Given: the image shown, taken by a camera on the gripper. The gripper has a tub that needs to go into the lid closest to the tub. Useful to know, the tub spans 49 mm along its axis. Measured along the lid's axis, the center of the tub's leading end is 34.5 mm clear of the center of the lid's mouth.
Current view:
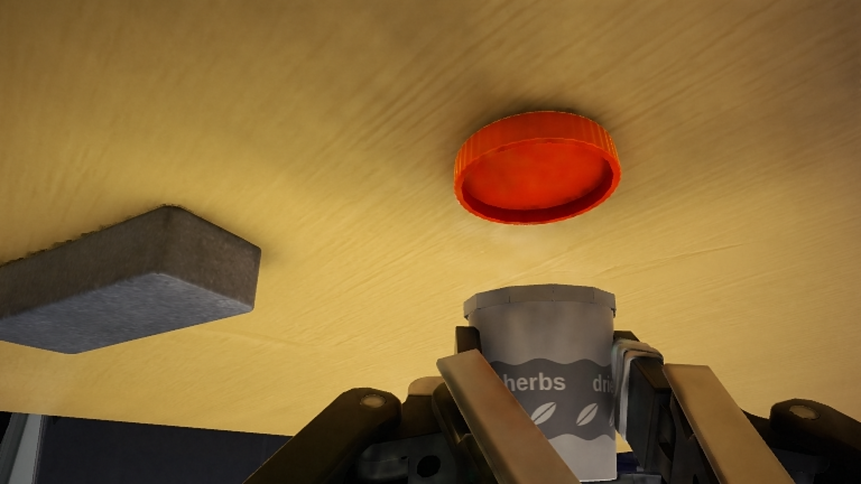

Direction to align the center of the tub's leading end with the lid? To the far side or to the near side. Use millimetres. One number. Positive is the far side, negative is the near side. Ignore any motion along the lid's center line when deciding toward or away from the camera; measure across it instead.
-10.6
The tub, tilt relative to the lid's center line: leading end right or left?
Right
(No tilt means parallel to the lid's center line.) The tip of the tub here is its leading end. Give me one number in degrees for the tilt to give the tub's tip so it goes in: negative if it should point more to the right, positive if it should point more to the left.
+2°
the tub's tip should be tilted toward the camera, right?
no
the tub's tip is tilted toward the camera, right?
yes
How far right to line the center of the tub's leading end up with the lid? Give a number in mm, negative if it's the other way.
2.6
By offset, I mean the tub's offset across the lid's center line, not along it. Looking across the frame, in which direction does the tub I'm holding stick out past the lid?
To the left.
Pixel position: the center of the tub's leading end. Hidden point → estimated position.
[538, 302]
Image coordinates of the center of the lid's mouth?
[536, 187]
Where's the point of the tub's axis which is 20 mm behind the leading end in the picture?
[542, 369]
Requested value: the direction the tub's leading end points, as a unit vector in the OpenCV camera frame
[0.01, -0.95, 0.33]
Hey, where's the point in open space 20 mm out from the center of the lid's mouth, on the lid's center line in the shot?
[541, 244]
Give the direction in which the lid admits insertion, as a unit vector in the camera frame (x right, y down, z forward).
[0.00, -0.90, 0.44]
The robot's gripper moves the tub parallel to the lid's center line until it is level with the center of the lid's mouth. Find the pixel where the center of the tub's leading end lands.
[529, 204]
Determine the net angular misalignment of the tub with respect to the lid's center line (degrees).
7
